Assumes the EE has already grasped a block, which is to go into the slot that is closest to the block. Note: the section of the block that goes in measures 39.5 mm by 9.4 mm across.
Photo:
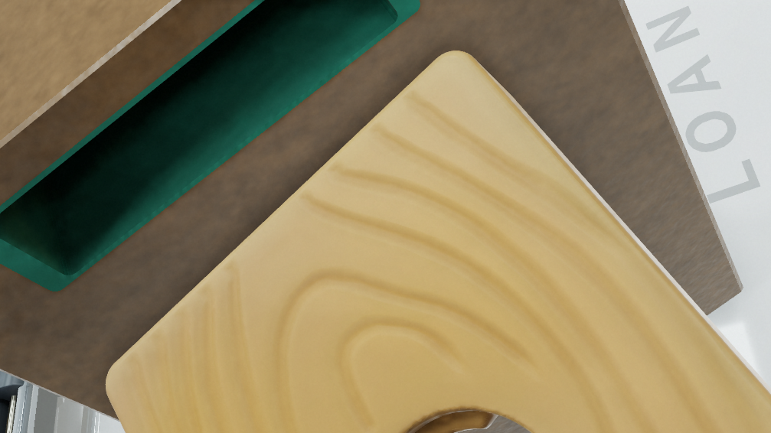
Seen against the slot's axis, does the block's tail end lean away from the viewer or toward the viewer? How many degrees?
13 degrees away
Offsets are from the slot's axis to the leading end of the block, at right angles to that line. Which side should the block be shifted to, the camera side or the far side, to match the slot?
The camera side, 1 mm.
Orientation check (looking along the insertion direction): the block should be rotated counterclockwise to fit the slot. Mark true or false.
False
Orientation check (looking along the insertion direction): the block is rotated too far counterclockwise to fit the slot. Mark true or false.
True
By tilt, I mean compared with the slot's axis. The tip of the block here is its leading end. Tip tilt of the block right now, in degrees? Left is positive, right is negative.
+7°
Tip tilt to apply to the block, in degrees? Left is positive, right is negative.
-7°
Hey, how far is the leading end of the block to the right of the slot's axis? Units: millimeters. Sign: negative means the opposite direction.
4
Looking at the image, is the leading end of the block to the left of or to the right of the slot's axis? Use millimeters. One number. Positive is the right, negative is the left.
4
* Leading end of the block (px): (295, 228)
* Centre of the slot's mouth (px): (195, 120)
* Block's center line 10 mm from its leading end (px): (359, 324)
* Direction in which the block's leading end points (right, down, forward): [-0.53, -0.72, 0.44]
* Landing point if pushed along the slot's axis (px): (239, 114)
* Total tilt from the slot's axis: 14 degrees
